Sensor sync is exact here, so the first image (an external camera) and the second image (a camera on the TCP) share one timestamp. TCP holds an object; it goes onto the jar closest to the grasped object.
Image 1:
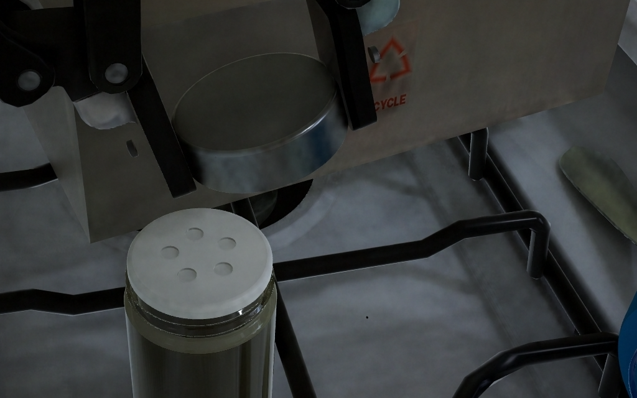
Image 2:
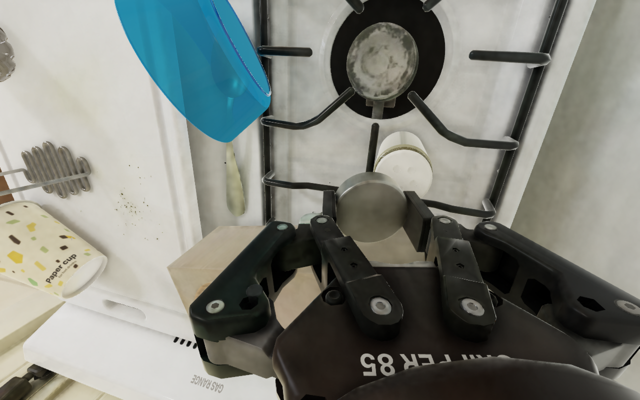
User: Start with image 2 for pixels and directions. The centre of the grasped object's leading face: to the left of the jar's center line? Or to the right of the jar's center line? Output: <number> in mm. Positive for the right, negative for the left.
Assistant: -20.9

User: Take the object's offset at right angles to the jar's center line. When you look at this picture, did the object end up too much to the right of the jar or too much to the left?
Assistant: left

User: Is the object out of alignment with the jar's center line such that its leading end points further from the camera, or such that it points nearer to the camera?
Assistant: Nearer

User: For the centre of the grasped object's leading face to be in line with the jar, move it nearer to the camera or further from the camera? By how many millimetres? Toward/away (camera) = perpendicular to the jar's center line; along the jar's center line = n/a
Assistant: 9.8 mm nearer

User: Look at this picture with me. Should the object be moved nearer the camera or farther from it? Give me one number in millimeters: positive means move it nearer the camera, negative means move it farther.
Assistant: +9.8 mm
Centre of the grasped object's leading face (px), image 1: [266, 139]
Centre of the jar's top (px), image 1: [200, 254]
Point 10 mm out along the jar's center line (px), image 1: [199, 227]
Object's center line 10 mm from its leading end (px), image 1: [256, 109]
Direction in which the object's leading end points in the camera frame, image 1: [0.22, 0.75, 0.62]
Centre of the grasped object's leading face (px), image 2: [367, 203]
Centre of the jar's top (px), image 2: [402, 178]
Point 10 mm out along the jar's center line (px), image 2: [402, 183]
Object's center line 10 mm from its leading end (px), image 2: [370, 211]
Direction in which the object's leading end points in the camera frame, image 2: [0.01, -0.49, 0.87]
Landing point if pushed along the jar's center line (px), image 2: [371, 189]
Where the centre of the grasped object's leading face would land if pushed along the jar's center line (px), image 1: [263, 217]

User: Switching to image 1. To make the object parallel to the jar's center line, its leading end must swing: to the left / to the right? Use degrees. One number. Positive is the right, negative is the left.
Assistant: -16

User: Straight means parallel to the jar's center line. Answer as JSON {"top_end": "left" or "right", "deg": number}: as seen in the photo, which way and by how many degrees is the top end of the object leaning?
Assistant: {"top_end": "left", "deg": 16}

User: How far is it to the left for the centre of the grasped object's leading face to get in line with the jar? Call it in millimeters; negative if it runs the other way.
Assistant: 17.5
